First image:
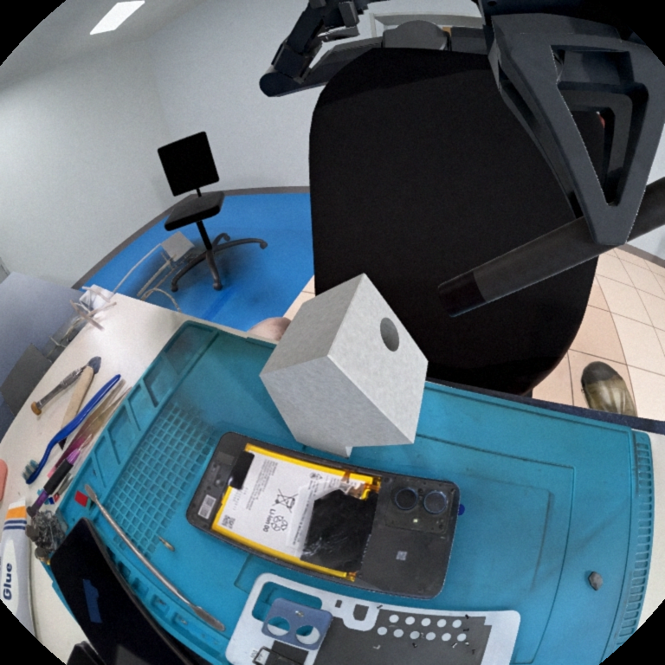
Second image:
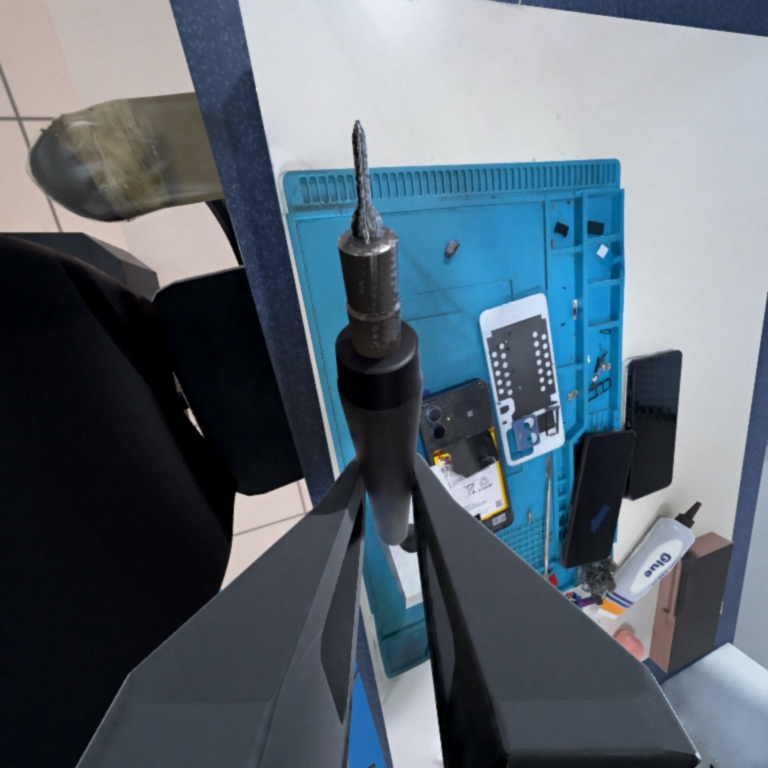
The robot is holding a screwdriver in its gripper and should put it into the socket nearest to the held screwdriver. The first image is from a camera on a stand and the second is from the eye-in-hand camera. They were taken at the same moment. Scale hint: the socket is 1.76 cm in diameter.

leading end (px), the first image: (445, 301)
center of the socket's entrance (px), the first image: (390, 334)
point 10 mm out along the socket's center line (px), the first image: (407, 328)
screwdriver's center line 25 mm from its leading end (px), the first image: (492, 280)
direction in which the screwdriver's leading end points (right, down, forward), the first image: [-0.68, 0.32, 0.66]
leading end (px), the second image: (393, 529)
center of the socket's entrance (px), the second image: (411, 537)
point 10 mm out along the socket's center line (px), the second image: (411, 532)
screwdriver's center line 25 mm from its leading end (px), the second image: (392, 518)
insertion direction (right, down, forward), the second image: [0.06, 0.67, 0.74]
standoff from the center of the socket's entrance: 29.9 mm
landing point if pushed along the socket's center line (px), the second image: (394, 544)
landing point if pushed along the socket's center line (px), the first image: (393, 319)
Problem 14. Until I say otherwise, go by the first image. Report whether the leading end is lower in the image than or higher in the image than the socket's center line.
higher
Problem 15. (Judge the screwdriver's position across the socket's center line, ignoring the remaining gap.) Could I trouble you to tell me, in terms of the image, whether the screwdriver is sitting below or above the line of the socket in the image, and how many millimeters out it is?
Above, 6.8 mm
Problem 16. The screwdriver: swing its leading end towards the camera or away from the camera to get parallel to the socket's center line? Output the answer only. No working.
towards
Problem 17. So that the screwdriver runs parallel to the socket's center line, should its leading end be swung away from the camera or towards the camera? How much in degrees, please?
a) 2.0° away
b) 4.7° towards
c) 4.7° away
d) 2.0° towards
d
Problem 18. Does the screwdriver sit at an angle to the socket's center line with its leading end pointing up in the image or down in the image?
down
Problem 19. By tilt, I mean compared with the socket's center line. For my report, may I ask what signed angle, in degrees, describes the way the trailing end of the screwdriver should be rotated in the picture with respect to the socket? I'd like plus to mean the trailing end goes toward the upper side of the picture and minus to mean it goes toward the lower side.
-4.2°
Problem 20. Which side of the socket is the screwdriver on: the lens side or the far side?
the far side
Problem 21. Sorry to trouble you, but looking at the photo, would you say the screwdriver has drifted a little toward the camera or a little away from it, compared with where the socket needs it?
away
